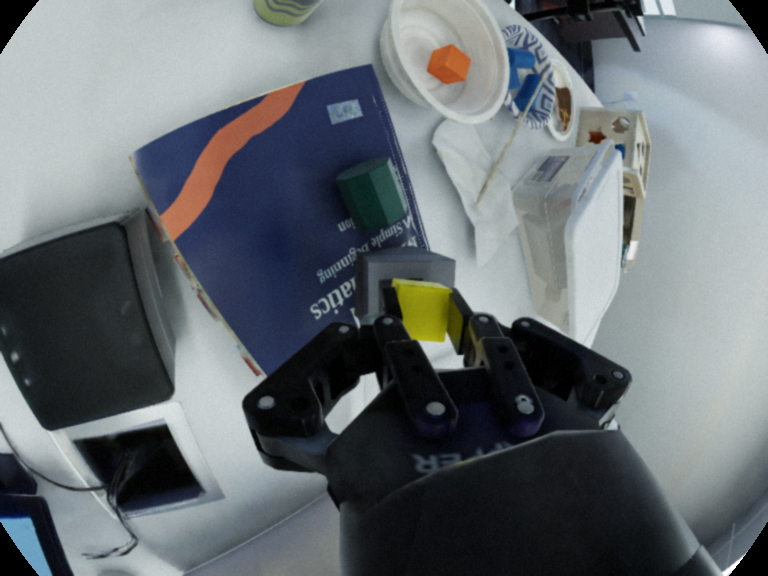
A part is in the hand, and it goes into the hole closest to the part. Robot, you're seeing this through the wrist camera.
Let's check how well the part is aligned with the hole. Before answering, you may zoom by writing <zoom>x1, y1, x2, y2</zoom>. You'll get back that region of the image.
<zoom>350, 240, 450, 340</zoom>
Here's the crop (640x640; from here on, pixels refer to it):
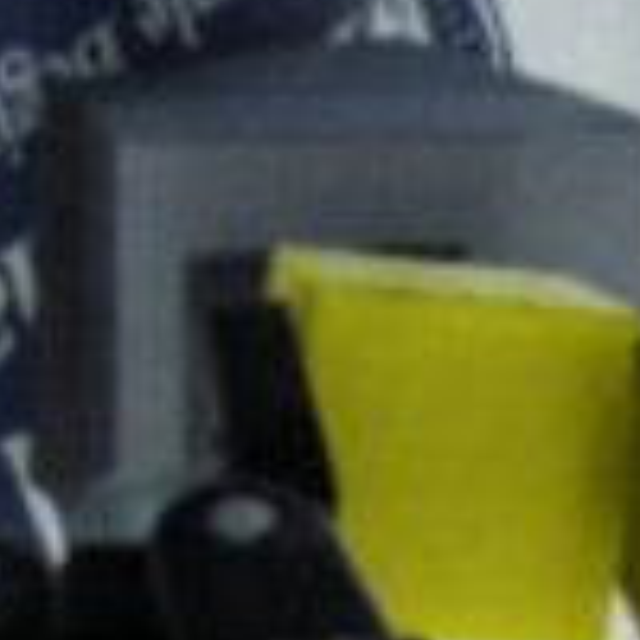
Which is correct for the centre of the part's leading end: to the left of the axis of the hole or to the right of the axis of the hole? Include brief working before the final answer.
Leading end at (404, 410), hole at (325, 390)
Gap along the axis ≈ 19.0 mm
Pushed straight in, it lands at (358, 360)
Its miss has a component of 32.7 px right
Scale that way ≈ 9.14 px/mm
Offset = 32.7 / 9.14 = 3.6 mm
=> Right
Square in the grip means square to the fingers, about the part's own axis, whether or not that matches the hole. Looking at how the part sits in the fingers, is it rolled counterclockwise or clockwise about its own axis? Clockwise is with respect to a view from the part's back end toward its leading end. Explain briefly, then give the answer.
Across its leading end, its midline runs from (384, 557) to (423, 259)
Square in the fingers, that would run from (402, 557) to (405, 258)
So it's rolled about 7° clockwise
=> Clockwise
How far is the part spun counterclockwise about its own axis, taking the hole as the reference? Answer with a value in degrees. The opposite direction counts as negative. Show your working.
Across its leading end, its midline runs from (384, 557) to (423, 259)
Matched to the hole, that would run from (402, 557) to (404, 258)
So it's rolled about 7° clockwise
=> -7
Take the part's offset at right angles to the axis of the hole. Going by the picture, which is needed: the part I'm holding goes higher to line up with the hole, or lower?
lower
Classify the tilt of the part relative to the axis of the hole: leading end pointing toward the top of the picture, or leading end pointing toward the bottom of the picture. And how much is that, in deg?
6° down
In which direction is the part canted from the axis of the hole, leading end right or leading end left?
Right
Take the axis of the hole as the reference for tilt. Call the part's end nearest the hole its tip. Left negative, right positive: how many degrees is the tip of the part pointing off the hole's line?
5°
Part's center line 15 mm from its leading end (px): (432, 440)
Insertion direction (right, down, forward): [-0.17, -0.23, 0.96]
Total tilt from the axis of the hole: 8°
